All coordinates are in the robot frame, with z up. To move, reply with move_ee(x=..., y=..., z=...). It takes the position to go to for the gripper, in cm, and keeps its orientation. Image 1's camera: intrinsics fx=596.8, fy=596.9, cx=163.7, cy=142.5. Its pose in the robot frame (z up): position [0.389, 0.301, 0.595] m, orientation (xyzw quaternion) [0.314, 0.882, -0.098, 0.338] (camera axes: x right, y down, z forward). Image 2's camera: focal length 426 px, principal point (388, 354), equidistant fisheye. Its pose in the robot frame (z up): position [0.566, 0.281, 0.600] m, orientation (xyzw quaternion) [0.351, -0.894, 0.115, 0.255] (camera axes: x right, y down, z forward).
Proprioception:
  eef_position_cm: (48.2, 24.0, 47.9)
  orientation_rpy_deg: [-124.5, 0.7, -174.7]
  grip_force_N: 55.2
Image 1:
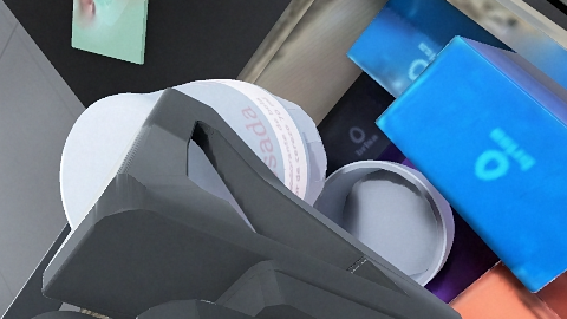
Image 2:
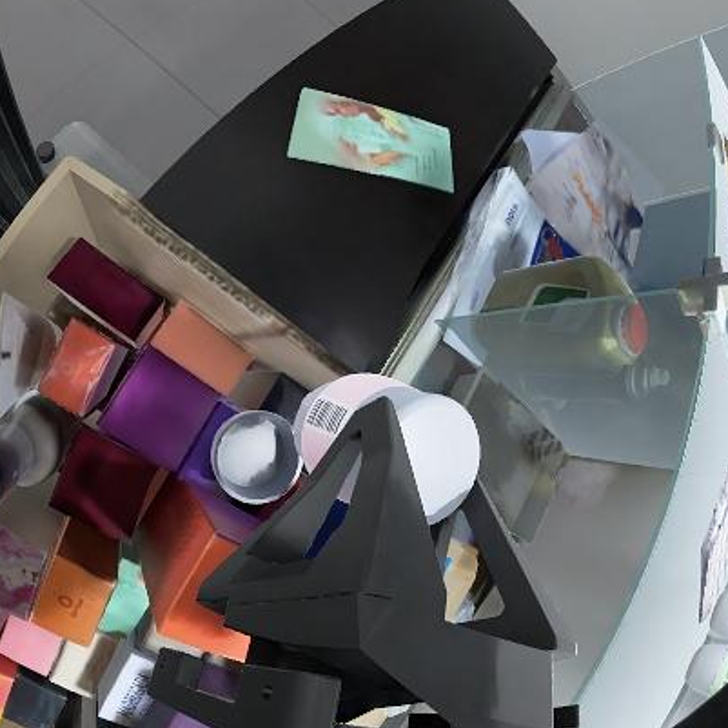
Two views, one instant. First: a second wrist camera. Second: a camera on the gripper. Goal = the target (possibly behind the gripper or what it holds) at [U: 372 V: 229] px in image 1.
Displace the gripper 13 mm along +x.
move_ee(x=49.5, y=24.0, z=47.9)
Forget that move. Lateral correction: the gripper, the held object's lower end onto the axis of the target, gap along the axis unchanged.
move_ee(x=48.6, y=27.4, z=47.9)
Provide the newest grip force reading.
55.2 N
